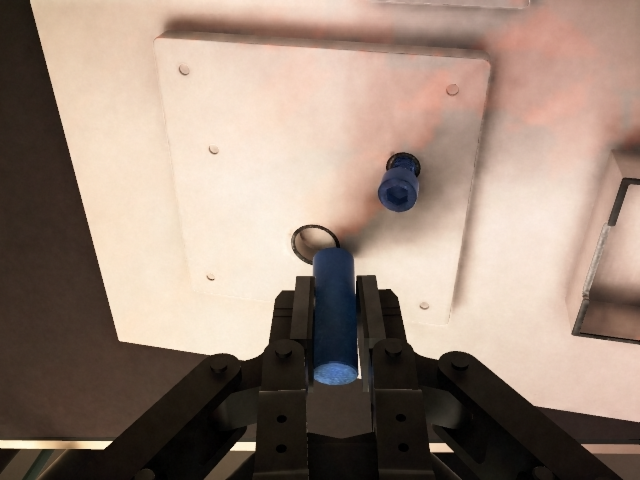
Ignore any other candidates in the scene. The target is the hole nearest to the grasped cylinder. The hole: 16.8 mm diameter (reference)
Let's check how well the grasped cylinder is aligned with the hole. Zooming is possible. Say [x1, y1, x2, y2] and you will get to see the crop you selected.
[240, 170, 480, 410]
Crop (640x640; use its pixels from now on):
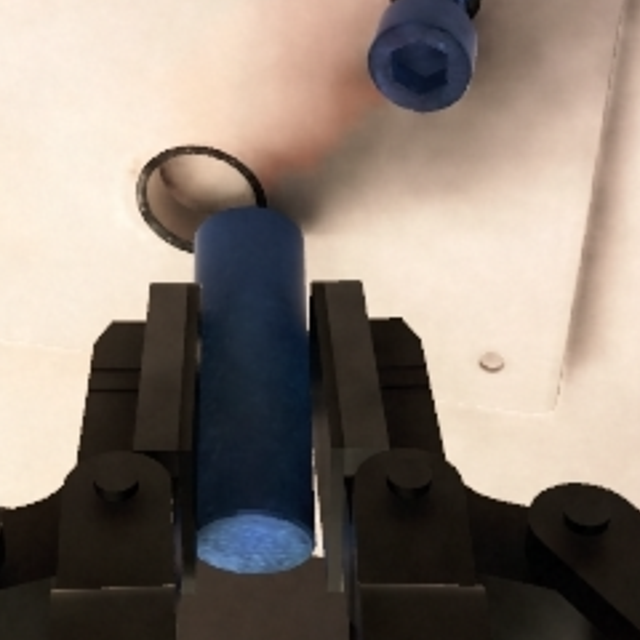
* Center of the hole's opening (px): [200, 201]
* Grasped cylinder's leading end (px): [249, 240]
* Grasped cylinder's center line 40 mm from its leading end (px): [251, 480]
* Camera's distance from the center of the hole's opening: 23.7 cm
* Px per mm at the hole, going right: 6.8
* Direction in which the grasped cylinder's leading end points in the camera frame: [0.01, -0.74, 0.67]
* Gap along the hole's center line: 5.7 mm
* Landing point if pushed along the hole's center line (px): [256, 217]
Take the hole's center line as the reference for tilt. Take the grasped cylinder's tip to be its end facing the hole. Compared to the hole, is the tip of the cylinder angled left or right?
Left.
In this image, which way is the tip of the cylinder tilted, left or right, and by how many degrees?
Left, 14 degrees
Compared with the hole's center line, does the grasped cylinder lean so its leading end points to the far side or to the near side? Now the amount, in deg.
Near side, 10°
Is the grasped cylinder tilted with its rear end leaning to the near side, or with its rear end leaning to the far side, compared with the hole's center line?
Far side
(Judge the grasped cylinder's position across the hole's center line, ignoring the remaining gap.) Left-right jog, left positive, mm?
8.5 mm
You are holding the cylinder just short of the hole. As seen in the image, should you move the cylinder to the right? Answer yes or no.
No
